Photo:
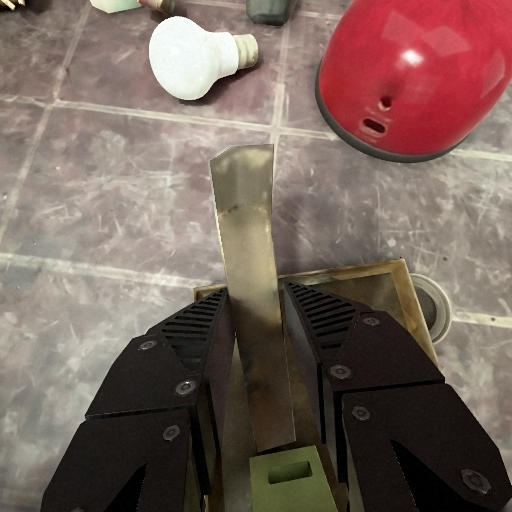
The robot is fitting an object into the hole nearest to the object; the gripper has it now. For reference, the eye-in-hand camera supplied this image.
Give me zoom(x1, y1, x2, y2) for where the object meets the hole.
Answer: zoom(150, 262, 400, 512)
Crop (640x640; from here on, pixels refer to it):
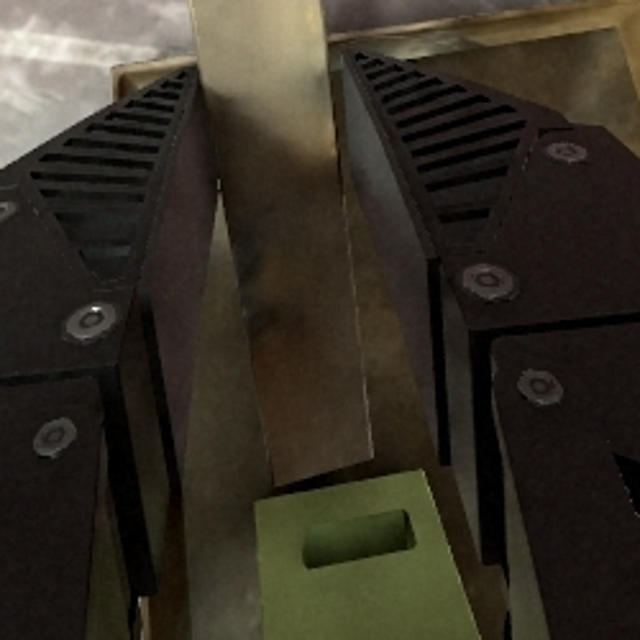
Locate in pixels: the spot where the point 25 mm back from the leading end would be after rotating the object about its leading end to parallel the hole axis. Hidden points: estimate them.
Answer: (306, 360)
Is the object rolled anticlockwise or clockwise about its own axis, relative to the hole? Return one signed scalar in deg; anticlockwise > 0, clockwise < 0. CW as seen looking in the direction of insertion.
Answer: +4
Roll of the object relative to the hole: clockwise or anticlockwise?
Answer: Anticlockwise
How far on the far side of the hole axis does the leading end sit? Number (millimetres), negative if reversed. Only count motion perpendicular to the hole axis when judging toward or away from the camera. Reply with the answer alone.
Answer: +0.5
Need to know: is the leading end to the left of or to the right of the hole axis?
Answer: Left
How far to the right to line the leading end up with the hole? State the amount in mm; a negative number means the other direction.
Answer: +5.5
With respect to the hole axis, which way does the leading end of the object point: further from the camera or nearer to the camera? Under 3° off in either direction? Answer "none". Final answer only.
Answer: none
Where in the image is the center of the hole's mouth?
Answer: (357, 538)
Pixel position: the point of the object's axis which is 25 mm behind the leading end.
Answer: (307, 360)
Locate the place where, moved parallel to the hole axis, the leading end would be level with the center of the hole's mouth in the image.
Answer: (331, 539)
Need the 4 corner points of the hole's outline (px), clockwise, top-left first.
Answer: (299, 528), (406, 507), (418, 548), (304, 570)
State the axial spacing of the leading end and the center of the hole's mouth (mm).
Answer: 19.6 mm
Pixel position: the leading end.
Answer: (321, 463)
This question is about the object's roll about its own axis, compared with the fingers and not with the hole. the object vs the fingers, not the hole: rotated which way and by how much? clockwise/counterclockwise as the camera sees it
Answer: counterclockwise, 7°
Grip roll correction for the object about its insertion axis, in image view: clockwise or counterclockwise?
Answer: clockwise
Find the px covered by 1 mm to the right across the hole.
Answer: 4.6
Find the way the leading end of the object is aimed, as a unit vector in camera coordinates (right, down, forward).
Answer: [0.13, 0.98, 0.18]
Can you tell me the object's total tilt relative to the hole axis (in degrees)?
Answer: 0°
